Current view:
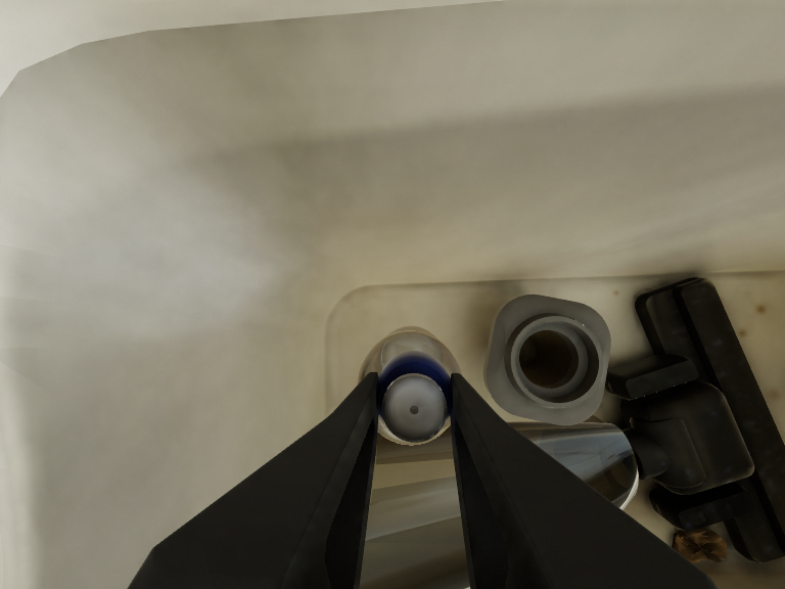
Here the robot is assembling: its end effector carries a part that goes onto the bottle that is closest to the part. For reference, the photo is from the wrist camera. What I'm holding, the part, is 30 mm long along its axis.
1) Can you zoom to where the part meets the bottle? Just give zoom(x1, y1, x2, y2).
zoom(330, 310, 510, 490)
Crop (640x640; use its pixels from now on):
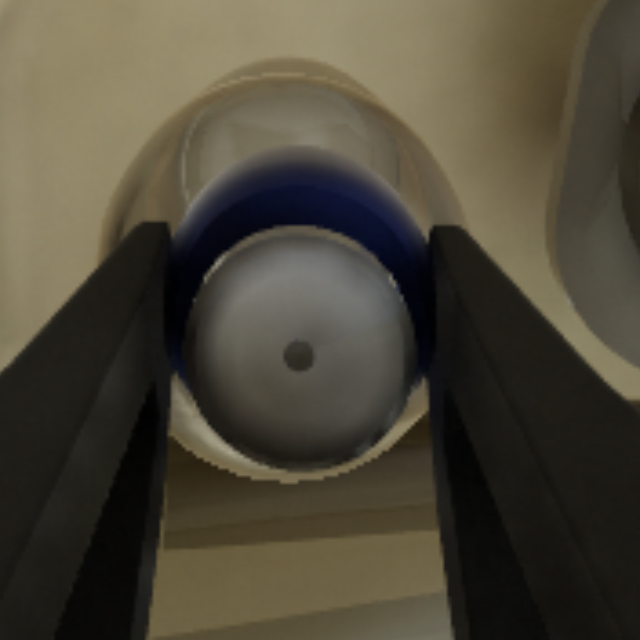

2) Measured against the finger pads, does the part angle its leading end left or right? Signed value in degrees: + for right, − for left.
0

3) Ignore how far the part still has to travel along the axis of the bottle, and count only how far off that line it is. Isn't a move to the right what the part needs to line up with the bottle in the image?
No

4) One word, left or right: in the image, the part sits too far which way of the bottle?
right

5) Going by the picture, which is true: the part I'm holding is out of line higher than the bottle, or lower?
higher

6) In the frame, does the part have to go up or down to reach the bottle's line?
It has to go down in the frame.

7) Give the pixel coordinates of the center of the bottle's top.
[280, 373]

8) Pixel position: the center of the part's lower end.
[298, 272]

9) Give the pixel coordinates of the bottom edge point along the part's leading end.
[299, 402]

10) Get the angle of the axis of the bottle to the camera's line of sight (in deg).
16 deg

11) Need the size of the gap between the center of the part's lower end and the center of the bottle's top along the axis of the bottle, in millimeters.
4.9 mm

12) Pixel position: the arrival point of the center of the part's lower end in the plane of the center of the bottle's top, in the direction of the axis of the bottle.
[298, 263]

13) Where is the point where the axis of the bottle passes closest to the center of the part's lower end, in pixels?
[280, 387]

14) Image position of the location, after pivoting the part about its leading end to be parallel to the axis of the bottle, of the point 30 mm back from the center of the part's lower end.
[301, 352]
